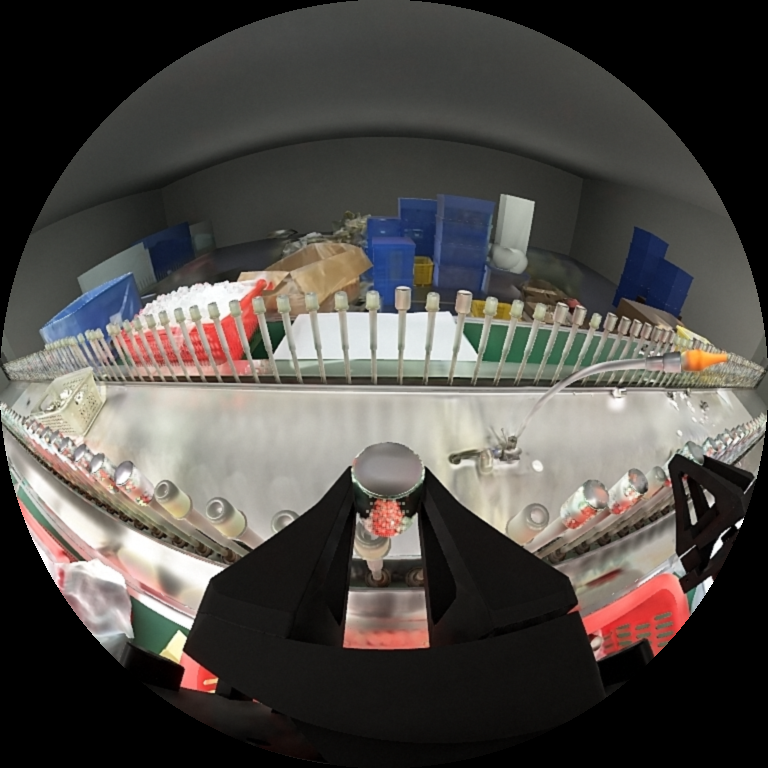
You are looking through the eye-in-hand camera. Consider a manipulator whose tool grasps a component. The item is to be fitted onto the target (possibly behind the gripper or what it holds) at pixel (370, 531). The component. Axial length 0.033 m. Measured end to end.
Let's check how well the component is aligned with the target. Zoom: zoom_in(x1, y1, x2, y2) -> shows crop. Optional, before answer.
zoom_in(350, 430, 480, 560)
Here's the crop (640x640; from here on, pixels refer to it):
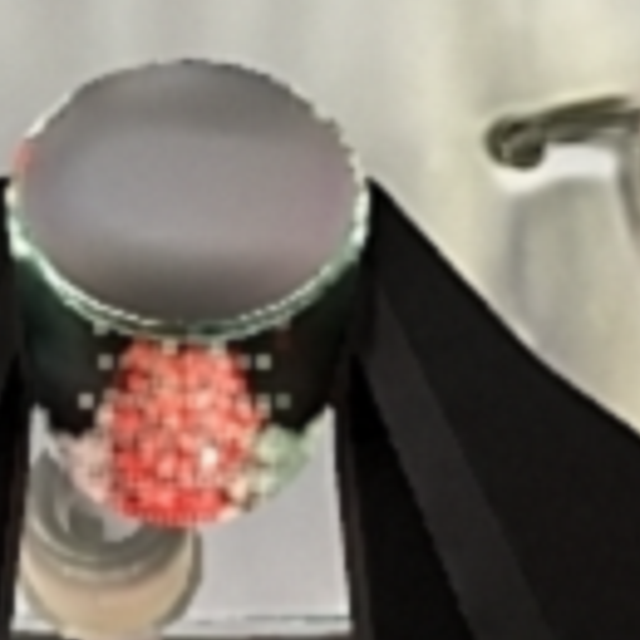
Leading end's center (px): (181, 396)
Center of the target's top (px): (100, 501)
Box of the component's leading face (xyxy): [37, 279, 325, 525]
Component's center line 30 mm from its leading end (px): (187, 201)
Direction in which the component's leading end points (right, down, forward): [-0.01, 0.82, 0.57]
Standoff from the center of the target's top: 35 mm
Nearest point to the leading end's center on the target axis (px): (85, 393)
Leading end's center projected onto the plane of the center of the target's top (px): (176, 503)

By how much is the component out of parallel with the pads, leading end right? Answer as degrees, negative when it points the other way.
0.3

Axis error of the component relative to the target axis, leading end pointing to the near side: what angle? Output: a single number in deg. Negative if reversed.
6.8

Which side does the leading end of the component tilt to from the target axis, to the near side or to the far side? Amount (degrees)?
Near side, 6.8°
